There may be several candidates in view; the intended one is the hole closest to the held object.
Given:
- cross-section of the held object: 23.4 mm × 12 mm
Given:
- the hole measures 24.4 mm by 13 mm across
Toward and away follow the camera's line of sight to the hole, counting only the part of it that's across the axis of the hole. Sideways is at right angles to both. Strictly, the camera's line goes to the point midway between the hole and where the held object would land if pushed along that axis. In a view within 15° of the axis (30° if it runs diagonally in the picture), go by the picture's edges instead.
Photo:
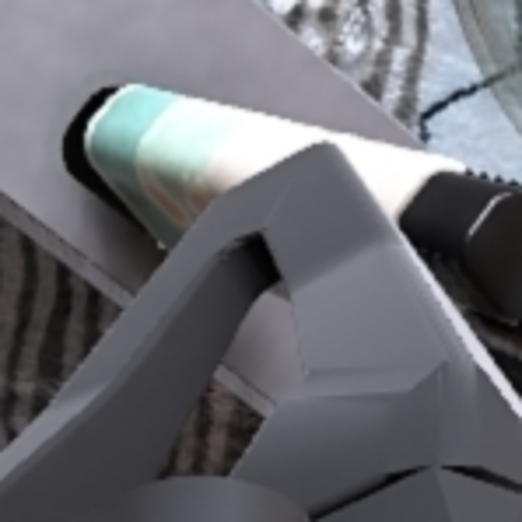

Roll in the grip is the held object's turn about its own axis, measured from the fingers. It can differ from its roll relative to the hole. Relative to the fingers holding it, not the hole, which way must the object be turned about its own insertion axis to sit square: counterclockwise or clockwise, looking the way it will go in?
Clockwise
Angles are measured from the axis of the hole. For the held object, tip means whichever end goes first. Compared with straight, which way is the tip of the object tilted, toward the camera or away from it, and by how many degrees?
Toward the camera, 5°
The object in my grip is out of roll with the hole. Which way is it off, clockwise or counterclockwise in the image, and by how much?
Clockwise, by 9°.
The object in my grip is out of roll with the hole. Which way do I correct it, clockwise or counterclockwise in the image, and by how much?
Counterclockwise, by 9°.
